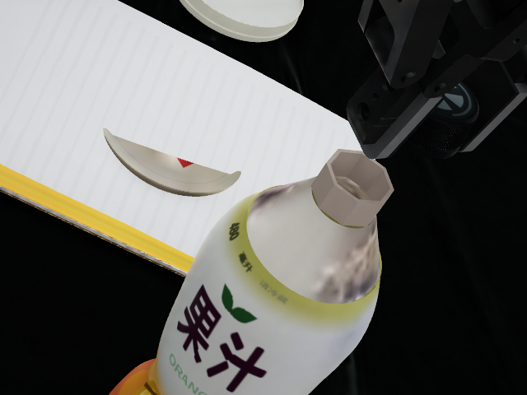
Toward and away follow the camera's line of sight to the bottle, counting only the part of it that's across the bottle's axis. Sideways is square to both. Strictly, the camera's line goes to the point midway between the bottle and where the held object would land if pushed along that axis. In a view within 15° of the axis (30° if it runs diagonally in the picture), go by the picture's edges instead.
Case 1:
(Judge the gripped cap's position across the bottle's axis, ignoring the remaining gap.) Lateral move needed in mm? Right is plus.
-6.1 mm
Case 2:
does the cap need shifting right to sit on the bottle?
no
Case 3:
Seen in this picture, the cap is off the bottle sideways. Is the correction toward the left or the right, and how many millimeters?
Toward the left, 6.1 mm
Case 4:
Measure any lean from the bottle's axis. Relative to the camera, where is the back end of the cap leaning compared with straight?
Away from the camera
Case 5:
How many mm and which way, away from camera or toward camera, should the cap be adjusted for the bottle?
6.0 mm toward the camera.
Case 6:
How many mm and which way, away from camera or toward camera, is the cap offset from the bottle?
6.0 mm away from the camera.
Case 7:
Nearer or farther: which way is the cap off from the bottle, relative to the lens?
Farther
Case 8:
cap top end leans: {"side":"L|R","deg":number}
{"side":"L","deg":4}
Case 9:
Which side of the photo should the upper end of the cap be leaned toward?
The right.
